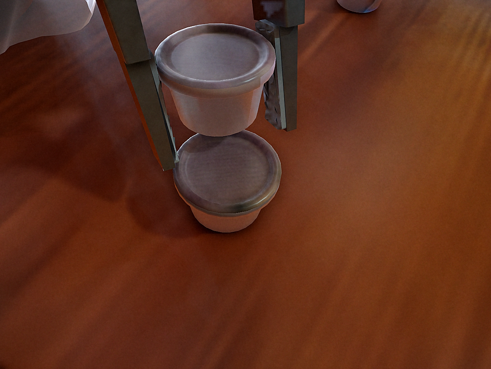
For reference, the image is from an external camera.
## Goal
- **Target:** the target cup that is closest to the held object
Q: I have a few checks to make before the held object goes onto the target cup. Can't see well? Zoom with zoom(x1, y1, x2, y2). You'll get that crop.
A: zoom(90, 0, 390, 300)
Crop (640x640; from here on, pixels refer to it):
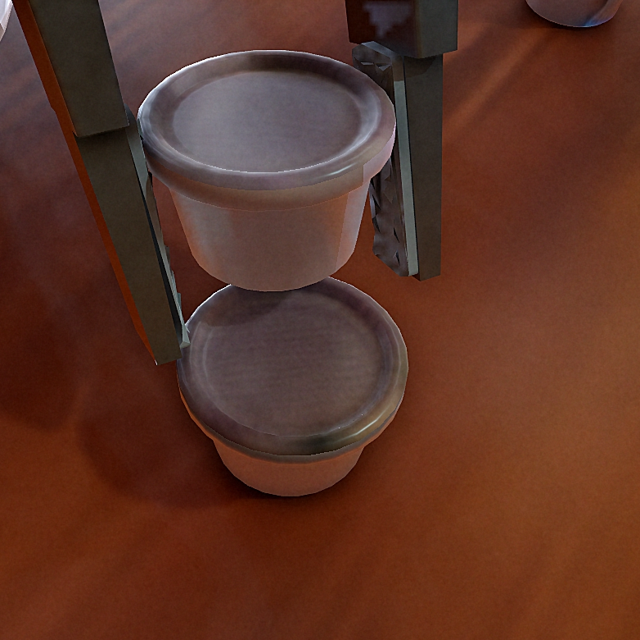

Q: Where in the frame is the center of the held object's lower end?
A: (273, 239)

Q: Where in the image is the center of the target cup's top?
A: (293, 352)

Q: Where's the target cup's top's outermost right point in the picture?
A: (409, 356)

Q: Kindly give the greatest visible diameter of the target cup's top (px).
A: 234 px

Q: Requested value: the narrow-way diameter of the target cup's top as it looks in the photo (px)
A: 184 px

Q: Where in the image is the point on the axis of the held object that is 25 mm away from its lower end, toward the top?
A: (266, 113)

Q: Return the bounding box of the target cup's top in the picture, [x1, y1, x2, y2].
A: [175, 267, 408, 452]

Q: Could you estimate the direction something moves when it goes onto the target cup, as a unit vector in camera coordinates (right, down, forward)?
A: [-0.06, 0.58, 0.81]

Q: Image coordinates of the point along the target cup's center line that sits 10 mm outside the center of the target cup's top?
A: (294, 315)

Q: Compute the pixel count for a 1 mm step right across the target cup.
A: 5.7

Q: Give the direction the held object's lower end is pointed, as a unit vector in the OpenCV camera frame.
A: [-0.01, 0.66, 0.75]

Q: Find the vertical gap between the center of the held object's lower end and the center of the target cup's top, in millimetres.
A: 8.2 mm

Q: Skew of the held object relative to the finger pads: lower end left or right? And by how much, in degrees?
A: 0 degrees

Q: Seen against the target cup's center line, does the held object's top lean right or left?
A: left

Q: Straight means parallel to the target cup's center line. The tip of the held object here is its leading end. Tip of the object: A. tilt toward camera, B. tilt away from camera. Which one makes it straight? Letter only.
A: B

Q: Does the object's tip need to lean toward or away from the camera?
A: It needs to lean away from the camera.

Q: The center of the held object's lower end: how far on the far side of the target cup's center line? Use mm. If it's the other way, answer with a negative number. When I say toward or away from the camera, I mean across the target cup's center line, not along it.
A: 19.4

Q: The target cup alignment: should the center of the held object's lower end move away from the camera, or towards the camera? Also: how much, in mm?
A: towards, 19.4 mm
